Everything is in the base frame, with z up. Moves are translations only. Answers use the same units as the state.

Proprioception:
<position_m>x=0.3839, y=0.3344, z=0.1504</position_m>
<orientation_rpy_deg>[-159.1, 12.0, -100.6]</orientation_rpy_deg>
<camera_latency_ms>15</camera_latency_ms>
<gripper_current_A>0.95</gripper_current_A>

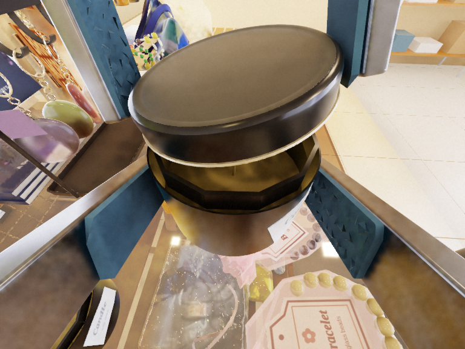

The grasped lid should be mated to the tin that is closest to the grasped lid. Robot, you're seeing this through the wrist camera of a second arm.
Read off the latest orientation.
[-159.1, 12.0, -100.6]

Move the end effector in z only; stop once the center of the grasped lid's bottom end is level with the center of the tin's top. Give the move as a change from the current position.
x=0.0000, y=0.0000, z=-0.0086

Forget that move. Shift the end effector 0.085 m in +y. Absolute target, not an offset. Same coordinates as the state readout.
x=0.3839, y=0.4194, z=0.1504
